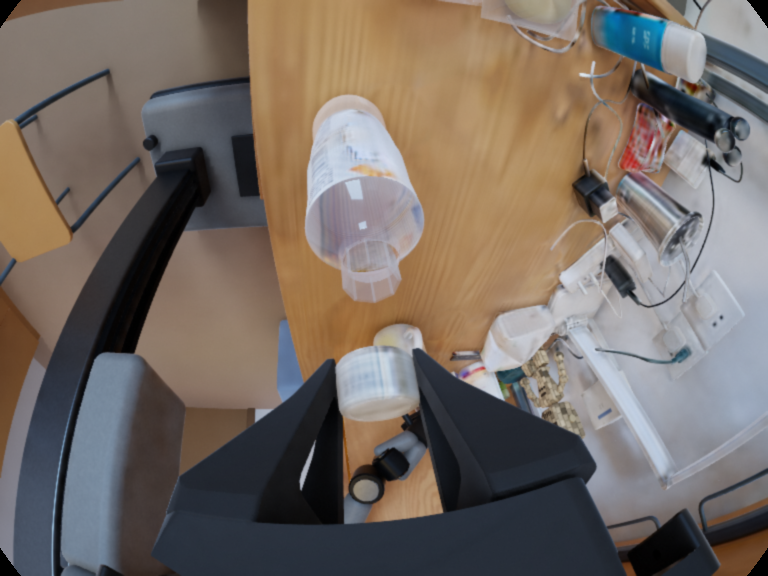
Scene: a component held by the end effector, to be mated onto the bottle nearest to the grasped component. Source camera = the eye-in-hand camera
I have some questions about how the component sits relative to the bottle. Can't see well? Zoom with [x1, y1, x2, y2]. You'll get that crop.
[220, 220, 490, 490]
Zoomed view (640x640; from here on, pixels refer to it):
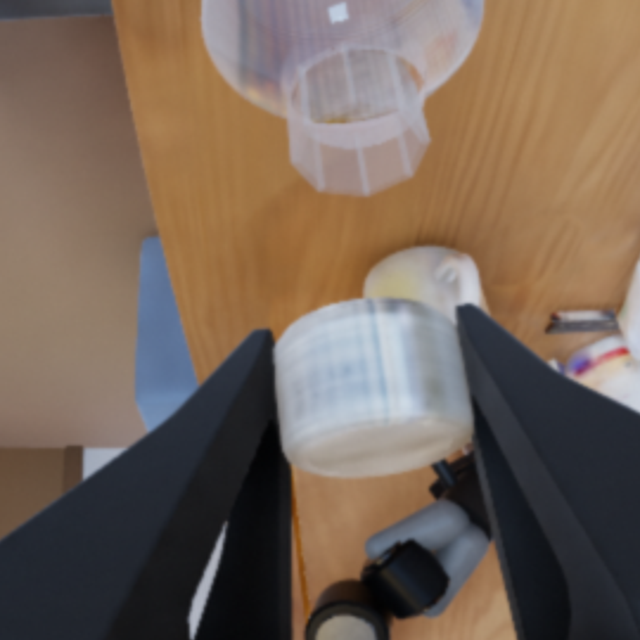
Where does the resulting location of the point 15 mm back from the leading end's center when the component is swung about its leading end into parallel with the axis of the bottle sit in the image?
(377, 423)
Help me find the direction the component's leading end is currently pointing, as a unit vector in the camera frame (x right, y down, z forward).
[-0.14, -0.75, 0.64]
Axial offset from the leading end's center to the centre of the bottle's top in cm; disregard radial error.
2.94 cm
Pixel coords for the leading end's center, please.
(364, 337)
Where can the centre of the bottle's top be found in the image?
(360, 152)
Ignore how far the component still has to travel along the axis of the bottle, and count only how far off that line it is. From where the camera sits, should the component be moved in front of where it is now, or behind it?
in front
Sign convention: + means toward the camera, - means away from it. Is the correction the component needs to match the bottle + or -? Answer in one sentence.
The correction is +.
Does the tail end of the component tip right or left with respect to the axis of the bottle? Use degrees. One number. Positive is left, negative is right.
0.5
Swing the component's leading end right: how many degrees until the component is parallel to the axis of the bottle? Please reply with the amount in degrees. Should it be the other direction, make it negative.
-0.5
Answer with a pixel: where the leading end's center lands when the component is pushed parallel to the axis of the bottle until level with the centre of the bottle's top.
(344, 196)
